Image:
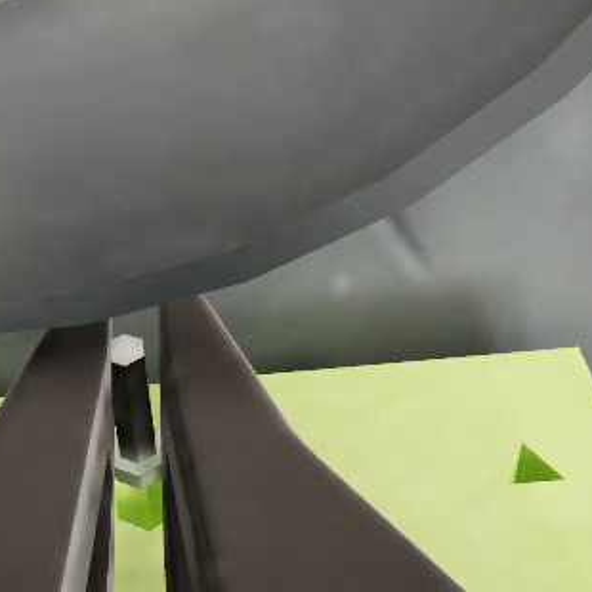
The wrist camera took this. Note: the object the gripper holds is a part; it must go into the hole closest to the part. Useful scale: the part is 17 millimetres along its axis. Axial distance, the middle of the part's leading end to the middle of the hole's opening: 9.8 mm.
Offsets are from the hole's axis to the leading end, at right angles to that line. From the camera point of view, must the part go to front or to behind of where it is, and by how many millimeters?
To behind, 3 mm
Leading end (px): [140, 467]
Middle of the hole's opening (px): [147, 501]
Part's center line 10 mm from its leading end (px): [130, 398]
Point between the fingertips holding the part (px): [136, 330]
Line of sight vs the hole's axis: 35 degrees
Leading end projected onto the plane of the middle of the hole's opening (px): [147, 526]
